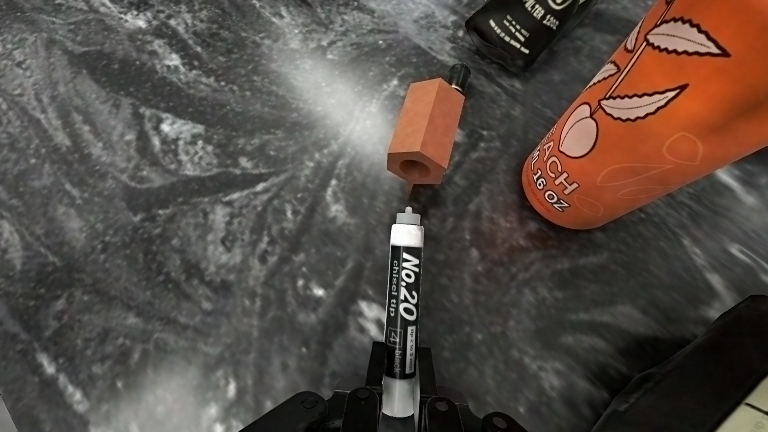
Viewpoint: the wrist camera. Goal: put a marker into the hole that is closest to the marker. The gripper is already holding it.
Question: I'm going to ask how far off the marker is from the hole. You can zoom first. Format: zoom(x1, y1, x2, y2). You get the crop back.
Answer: zoom(230, 120, 490, 380)
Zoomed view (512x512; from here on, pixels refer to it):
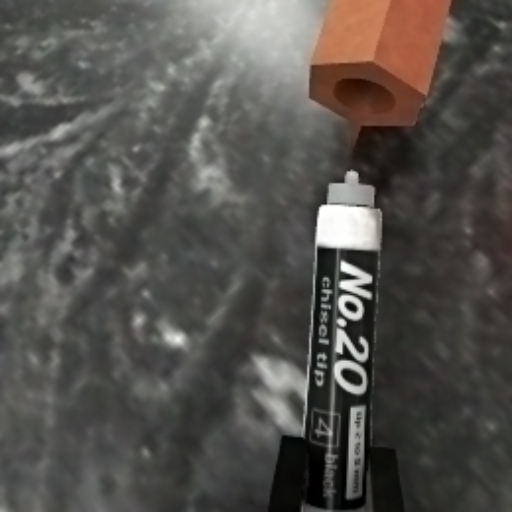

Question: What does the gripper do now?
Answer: Swing the marker's rear end 13° to the left and 15° toward the viewer, pivoting on its leading end. Move the marker 0.27 cm to the left. Then push it straight in.

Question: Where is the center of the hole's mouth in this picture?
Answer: (363, 96)

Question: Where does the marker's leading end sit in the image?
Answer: (352, 170)

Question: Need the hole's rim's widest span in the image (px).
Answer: 65 px

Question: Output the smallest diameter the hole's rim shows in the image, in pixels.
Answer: 33 px

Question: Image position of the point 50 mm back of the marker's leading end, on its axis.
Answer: (341, 357)

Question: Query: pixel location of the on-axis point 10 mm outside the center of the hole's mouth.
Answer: (355, 127)

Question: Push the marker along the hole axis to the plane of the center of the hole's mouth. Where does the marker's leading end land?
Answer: (373, 98)

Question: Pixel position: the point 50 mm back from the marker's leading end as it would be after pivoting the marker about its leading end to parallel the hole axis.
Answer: (300, 352)
